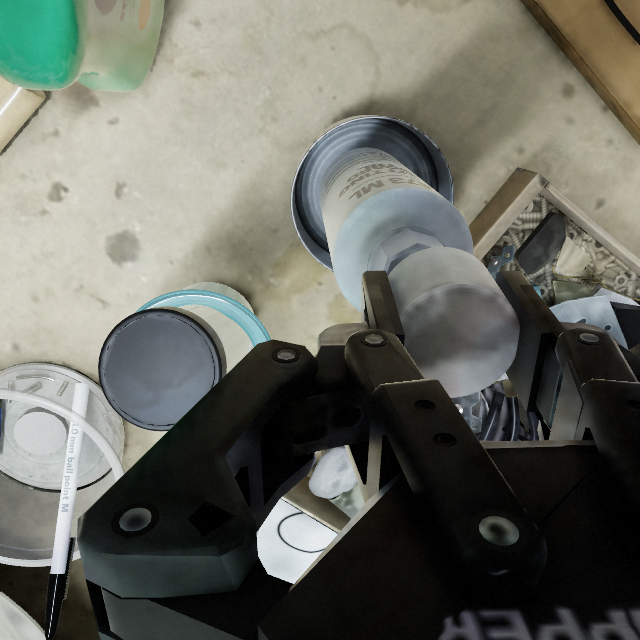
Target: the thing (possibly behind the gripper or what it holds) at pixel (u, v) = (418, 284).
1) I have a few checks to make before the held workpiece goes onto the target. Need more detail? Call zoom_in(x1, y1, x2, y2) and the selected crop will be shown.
zoom_in(340, 170, 540, 370)
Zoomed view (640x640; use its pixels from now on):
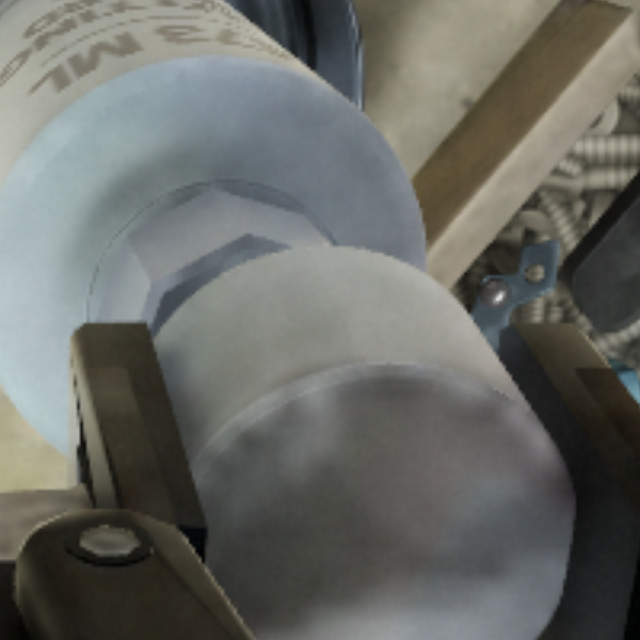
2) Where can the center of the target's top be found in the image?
(252, 365)
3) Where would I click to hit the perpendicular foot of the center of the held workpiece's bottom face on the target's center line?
(301, 446)
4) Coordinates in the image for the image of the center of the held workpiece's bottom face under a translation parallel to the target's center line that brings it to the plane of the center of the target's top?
(259, 339)
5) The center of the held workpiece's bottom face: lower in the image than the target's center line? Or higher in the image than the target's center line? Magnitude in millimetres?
Higher, 3 mm
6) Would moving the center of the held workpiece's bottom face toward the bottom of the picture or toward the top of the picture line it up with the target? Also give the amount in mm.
Down, 3 mm
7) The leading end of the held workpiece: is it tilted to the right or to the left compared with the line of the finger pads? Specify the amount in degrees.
0 deg
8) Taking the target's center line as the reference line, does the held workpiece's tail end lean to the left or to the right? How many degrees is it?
Left, 1 deg
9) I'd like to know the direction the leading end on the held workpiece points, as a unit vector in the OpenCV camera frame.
[-0.01, -0.45, 0.89]
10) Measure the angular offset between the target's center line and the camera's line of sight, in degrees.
21 deg
